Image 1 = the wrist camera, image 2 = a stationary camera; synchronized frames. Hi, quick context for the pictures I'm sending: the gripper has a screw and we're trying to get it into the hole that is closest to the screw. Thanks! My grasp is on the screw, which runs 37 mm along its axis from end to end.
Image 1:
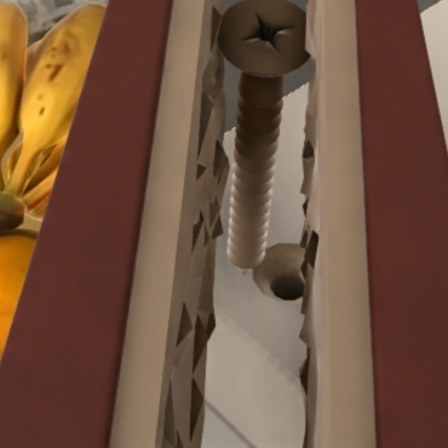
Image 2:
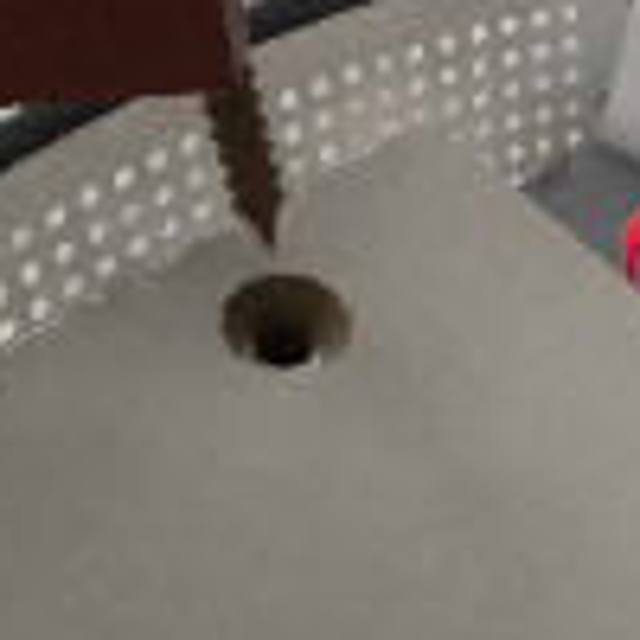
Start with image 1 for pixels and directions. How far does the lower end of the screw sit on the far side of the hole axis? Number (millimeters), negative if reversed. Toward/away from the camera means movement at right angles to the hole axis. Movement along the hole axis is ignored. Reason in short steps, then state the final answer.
Image 1: leading end at (243, 276), hole at (290, 272)
Image 2: leading end at (272, 253), hole at (285, 322)
Let g be the gap along the axis, d the offset away from image 1's camera, and s the offset to the right in image 1
s ≈ -4.5 mm
In image 1 it looks -1.0 mm out along the axis: 0.65 g + 0.76 d + 0.03 s = -1.0
In image 2 it looks -1.1 mm across the axis (right is positive): 0.99 d - 0.15 s = -1.1
Solving: g = 0.8 mm, d = -1.8 mm
Answer: -1.8

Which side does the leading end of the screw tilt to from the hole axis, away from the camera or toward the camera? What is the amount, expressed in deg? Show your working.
Leading end at (243, 276)
30 mm back along its center line: (261, 88)
If it were straight, that would be at (268, 29)
The difference has a component of 52.0 px toward the camera
At about 7.71 px/mm, that's 52.0 / 7.71 = 6.7 mm
Its back end leans asin(6.7 / 30) = 13° that way, so its leading end points away from the camera
Answer: 13 degrees away

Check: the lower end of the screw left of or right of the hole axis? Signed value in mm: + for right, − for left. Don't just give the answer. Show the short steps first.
Leading end at (243, 276), hole at (290, 272)
Gap along the axis ≈ 0.7 mm
Pushed straight in, it lands at (243, 281)
Its miss has a component of 45.7 px left
Scale that way ≈ 10.06 px/mm
Offset = 45.7 / 10.06 = 4.5 mm
Answer: -4.5

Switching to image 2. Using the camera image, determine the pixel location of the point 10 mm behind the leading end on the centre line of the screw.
(238, 127)

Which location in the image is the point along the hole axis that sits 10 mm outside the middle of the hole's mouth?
(294, 201)

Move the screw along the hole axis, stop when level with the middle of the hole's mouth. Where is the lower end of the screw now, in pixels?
(272, 261)

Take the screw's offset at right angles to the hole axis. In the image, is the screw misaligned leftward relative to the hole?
Yes

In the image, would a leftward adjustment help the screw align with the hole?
No
